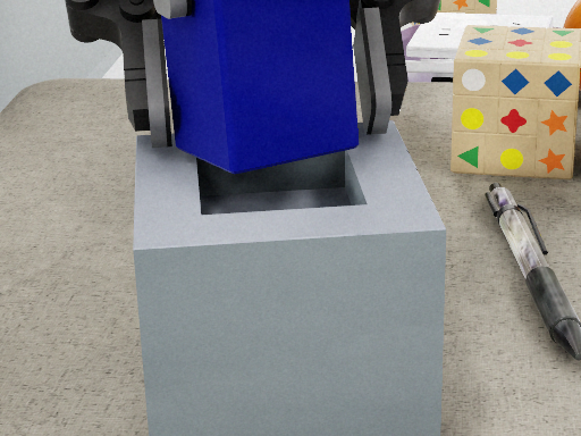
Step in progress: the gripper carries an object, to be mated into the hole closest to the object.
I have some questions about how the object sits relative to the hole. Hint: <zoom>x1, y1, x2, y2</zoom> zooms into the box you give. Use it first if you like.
<zoom>120, 0, 440, 320</zoom>
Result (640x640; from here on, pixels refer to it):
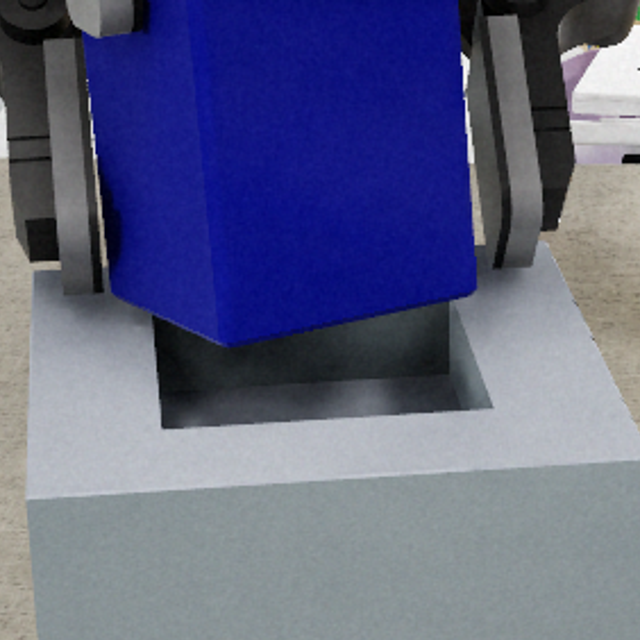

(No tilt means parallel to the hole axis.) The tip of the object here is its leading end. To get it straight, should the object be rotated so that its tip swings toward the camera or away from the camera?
Away from the camera

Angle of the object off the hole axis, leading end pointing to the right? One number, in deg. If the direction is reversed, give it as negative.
+2.7

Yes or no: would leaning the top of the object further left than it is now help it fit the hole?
no

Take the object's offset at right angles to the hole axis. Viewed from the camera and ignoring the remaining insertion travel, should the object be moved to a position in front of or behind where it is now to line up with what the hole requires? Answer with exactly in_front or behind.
in_front

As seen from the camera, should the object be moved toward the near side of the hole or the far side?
near

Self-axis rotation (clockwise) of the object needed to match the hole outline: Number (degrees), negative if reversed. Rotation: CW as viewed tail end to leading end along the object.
+22.9

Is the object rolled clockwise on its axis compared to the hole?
No

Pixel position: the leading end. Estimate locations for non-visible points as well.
(290, 295)

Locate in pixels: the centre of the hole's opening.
(314, 355)

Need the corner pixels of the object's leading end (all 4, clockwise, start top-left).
(107, 296), (347, 248), (481, 295), (225, 350)

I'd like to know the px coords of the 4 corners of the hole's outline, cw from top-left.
(149, 306), (450, 287), (495, 409), (160, 432)

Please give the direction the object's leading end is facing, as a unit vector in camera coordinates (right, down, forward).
[0.08, 0.95, 0.30]

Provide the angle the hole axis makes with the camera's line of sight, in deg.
66.9 deg

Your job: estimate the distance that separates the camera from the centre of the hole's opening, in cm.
40.4 cm

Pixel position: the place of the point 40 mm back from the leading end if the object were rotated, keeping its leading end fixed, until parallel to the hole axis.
(280, 52)

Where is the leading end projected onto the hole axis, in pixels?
(313, 325)
